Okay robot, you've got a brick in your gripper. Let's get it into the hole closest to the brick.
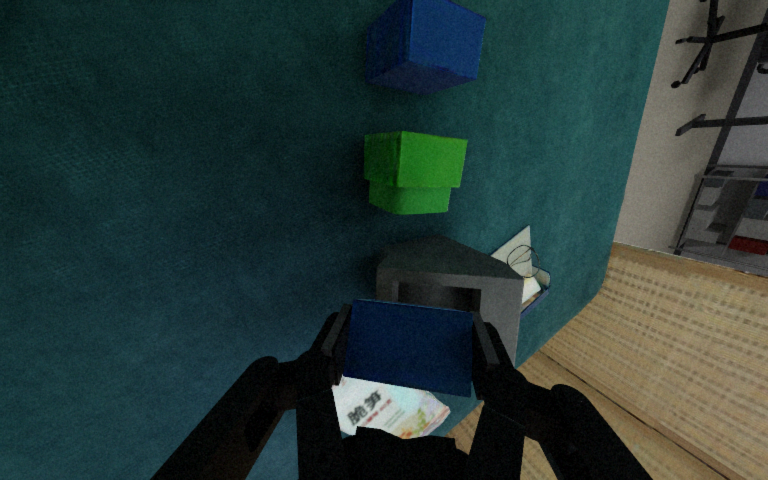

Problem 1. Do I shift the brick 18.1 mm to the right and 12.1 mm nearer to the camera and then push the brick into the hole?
No. Tilt the brick's back end 3 deg to the left and 23 deg further from the camera, pivoting on its leading end. Then make that move, and slide it straight in.

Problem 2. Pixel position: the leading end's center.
(407, 329)

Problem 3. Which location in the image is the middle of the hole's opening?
(433, 311)

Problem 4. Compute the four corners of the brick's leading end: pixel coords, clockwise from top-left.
(369, 298), (451, 308), (448, 362), (363, 350)

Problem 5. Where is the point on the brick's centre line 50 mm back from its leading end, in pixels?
(406, 340)

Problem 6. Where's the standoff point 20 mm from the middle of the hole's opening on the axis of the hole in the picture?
(433, 323)

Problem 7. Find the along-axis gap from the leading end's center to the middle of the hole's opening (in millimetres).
14.0 mm

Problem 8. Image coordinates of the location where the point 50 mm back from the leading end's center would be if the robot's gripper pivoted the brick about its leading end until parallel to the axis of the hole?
(396, 374)

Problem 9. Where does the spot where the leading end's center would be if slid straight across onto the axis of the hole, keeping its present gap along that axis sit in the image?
(433, 319)

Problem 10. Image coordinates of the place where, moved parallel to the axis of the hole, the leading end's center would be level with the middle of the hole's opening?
(409, 320)
